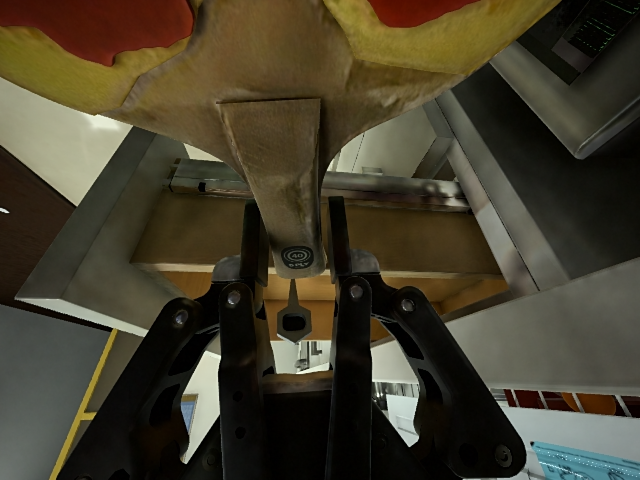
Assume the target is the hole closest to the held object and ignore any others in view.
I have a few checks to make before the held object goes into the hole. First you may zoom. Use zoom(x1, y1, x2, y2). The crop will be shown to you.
zoom(160, 90, 520, 450)
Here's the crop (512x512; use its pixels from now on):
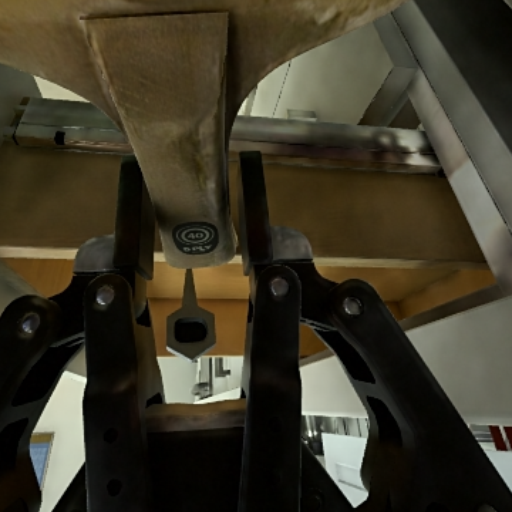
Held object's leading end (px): x=201, y=244
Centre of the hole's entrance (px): x=191, y=329
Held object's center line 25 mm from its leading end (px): x=197, y=216
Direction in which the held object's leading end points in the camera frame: [-0.01, 0.52, 0.86]
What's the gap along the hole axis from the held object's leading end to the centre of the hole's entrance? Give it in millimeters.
Hard to tell from nearly end-on: roughly 187 to 223 mm. A look from the side would help.
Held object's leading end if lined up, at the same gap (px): x=195, y=235
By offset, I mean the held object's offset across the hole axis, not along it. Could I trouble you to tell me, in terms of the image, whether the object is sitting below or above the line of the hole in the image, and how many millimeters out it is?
Below, 4.3 mm
